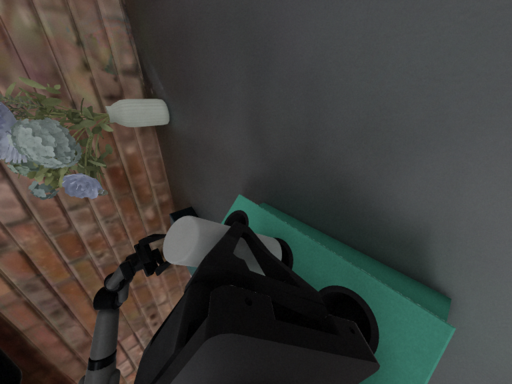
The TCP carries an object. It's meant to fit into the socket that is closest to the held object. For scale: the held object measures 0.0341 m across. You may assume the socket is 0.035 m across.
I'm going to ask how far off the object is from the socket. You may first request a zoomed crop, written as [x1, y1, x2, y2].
[130, 140, 320, 330]
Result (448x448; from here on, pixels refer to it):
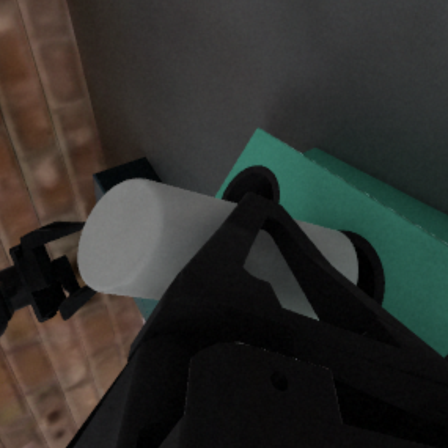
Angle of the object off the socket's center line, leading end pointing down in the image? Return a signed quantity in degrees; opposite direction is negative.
-4
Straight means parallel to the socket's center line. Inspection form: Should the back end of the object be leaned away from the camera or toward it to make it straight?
The back end should be leaned 15° toward the camera.
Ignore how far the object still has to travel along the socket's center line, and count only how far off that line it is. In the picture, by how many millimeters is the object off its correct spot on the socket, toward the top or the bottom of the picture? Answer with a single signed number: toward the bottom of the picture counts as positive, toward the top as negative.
-3.0 mm
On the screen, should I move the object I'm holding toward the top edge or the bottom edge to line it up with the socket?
bottom
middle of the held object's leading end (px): (329, 274)
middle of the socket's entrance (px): (335, 284)
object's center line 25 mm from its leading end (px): (278, 263)
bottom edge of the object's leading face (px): (321, 319)
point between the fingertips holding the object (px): (239, 235)
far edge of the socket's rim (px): (302, 274)
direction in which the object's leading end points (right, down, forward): [0.80, 0.33, 0.51]
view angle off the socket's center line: 34°
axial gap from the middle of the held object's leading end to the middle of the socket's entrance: 5.0 mm
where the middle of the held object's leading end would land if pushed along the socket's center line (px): (336, 276)
